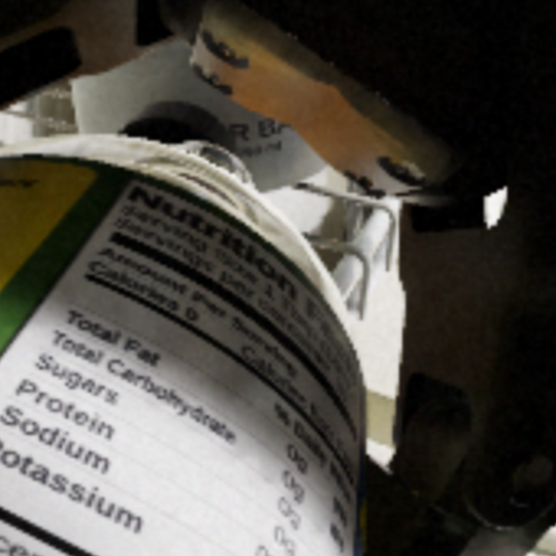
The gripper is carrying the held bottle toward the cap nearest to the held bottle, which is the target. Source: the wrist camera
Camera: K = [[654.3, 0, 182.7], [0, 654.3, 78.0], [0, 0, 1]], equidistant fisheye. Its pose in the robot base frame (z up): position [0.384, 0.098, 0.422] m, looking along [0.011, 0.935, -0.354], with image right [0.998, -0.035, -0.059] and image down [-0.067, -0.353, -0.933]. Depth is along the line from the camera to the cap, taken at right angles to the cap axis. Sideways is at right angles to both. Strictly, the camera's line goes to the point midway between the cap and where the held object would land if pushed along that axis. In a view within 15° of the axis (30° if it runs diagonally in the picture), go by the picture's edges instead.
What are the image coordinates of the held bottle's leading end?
(199, 193)
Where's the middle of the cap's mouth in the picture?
(166, 177)
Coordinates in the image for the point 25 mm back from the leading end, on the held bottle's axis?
(170, 248)
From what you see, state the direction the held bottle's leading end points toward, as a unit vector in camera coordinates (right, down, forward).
[0.24, -0.25, 0.94]
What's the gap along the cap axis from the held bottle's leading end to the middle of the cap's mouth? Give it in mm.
5 mm
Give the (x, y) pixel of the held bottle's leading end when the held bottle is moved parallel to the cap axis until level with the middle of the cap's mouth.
(205, 182)
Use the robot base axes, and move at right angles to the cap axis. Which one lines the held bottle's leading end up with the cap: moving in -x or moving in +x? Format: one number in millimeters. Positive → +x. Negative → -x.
-9
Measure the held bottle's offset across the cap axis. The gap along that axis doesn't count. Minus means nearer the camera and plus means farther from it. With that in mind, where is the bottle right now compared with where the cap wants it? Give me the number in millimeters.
-4 mm
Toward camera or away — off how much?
4 mm toward the camera.
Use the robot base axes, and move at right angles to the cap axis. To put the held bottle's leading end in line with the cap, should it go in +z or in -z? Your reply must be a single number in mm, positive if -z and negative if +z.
0
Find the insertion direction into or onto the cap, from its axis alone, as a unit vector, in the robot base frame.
[0.32, 0.95, 0.00]
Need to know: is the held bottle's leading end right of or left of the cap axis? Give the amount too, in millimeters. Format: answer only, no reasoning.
8 mm right
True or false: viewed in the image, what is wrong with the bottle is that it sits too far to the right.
True
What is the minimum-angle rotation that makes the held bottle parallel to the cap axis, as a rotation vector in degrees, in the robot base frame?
[6, -2, -3]
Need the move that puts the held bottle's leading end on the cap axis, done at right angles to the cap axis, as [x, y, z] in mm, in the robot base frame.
[-8.6, 2.9, 0.3]
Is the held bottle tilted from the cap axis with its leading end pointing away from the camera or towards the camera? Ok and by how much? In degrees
7.4° away
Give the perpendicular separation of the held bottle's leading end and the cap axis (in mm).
9
